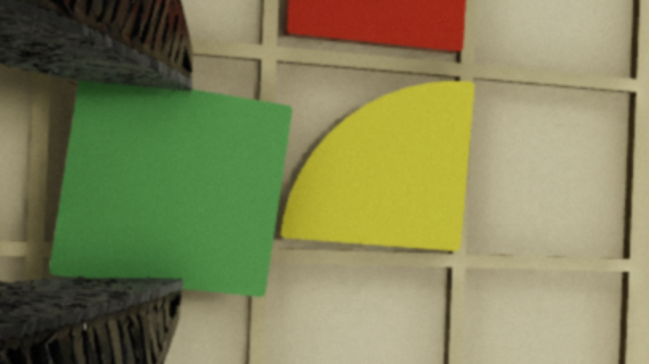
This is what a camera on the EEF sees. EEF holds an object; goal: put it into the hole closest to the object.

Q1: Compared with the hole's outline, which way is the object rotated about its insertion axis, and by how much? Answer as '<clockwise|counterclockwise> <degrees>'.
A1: clockwise 5.5
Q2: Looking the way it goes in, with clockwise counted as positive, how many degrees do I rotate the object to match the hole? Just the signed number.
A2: -5.5
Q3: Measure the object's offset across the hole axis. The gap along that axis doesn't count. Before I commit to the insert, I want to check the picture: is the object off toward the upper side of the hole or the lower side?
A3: It's off toward the lower side in the picture.
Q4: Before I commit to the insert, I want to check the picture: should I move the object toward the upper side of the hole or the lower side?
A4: Move it toward the upper side in the picture.
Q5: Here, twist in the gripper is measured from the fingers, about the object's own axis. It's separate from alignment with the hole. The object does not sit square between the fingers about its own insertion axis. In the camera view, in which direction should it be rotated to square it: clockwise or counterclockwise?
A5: Counterclockwise
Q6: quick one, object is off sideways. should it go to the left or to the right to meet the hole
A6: to the left
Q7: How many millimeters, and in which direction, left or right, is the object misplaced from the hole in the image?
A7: 1.0 mm, right
